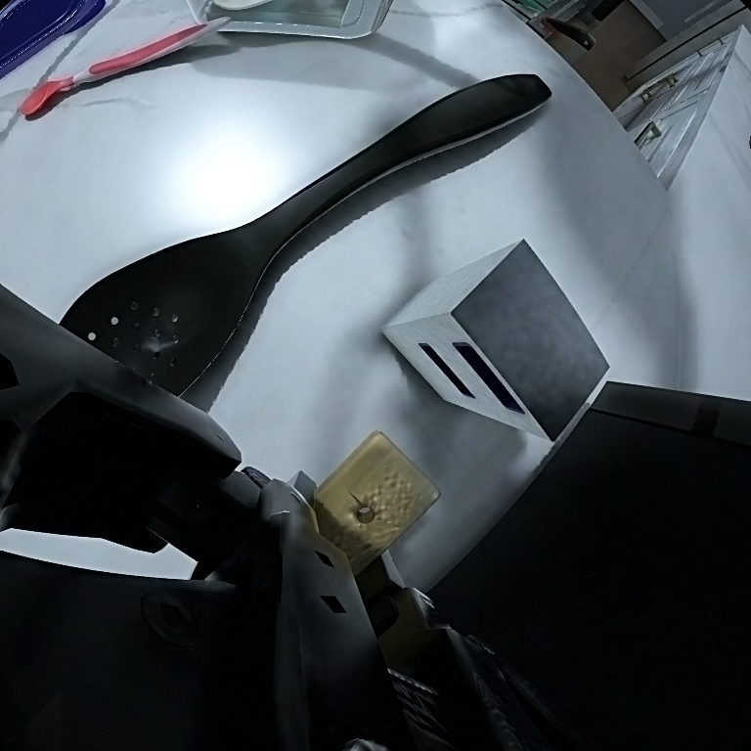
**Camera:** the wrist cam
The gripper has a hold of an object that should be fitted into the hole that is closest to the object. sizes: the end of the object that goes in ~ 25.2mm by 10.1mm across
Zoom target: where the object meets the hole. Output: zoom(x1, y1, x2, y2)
zoom(290, 250, 620, 580)
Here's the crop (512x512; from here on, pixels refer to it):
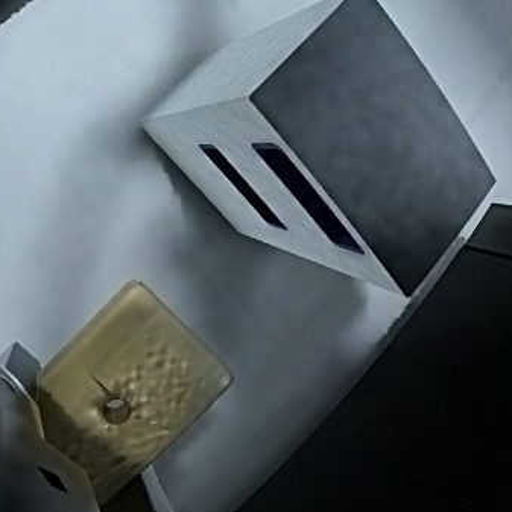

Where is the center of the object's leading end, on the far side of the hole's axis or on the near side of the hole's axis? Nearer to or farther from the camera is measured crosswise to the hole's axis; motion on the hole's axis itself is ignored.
Near side

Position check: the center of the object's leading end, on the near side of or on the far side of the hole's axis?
Near side

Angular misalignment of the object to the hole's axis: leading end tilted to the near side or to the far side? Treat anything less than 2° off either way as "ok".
ok

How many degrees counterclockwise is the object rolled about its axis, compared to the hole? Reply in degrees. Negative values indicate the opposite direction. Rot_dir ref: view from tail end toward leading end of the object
9

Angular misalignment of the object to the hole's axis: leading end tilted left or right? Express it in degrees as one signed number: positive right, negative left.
0

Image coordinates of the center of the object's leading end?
(186,325)

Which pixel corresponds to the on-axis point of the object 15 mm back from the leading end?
(126,384)

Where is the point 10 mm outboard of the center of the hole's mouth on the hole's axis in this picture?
(274,236)

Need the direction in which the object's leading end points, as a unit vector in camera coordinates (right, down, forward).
[0.71, -0.70, 0.09]

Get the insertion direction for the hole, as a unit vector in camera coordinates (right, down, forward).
[0.71, -0.70, 0.08]

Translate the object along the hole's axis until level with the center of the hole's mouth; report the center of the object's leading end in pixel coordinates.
(313,192)
